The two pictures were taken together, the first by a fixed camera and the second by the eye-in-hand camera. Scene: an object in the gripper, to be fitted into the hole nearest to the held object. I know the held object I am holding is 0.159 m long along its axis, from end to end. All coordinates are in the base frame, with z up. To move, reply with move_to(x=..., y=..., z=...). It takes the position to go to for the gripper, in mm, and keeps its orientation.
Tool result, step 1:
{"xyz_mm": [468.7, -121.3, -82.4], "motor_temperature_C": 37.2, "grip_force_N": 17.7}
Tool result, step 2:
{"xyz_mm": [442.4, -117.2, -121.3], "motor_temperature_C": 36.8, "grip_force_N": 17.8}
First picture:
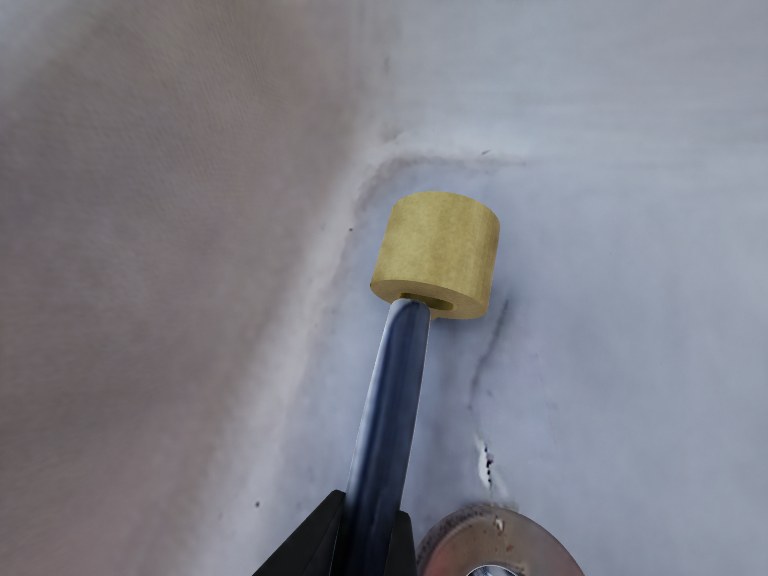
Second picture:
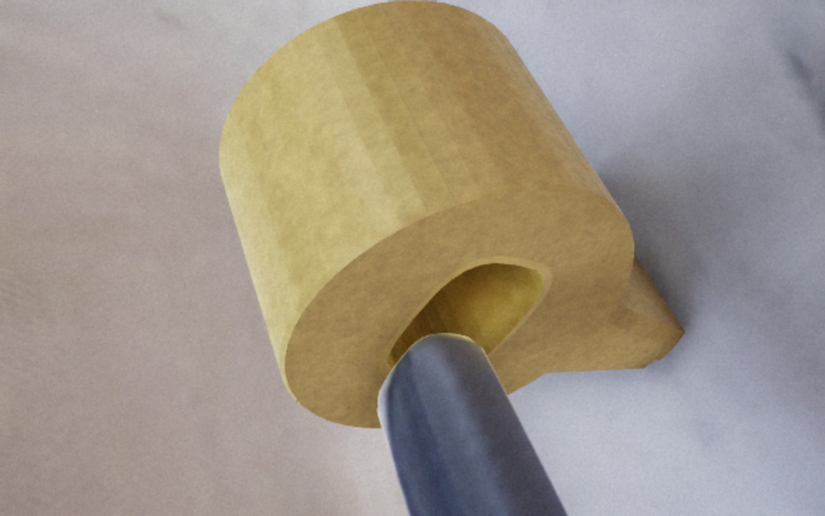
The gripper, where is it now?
[442.4, -117.2, -121.3]
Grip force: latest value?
17.8 N
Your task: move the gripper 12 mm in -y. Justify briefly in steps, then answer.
Now at [442.4, -117.2, -121.3]
Move by [0.0, -12.0, 0.0]
x: 442.4 + 0.0 = 442.4
y: -117.2 - 12.0 = -129.2
z: -121.3 + 0.0 = -121.3
Answer: move_to(x=442.4, y=-129.2, z=-121.3)
